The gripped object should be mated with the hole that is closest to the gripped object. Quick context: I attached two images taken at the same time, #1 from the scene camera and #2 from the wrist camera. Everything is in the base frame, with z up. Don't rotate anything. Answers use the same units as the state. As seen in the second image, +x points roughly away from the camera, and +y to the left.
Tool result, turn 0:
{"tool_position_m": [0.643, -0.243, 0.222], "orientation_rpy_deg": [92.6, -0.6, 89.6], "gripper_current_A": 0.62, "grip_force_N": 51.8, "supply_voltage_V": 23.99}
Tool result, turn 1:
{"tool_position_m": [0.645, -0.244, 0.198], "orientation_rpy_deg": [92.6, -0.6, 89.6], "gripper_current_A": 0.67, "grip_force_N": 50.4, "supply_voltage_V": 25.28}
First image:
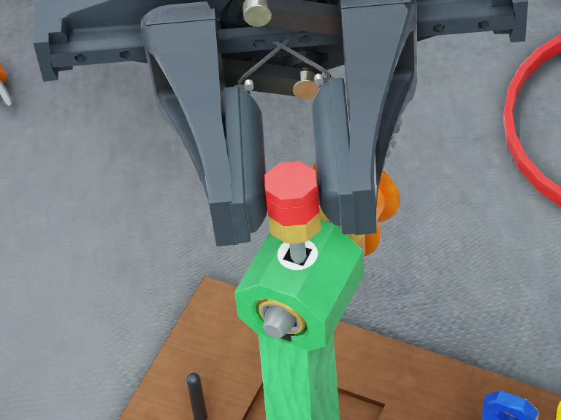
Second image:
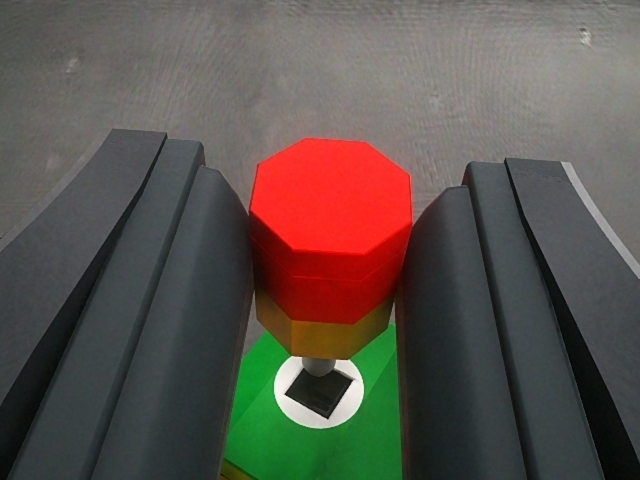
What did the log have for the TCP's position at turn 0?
[0.643, -0.243, 0.222]
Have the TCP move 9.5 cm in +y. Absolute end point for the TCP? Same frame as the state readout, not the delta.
[0.645, -0.149, 0.198]
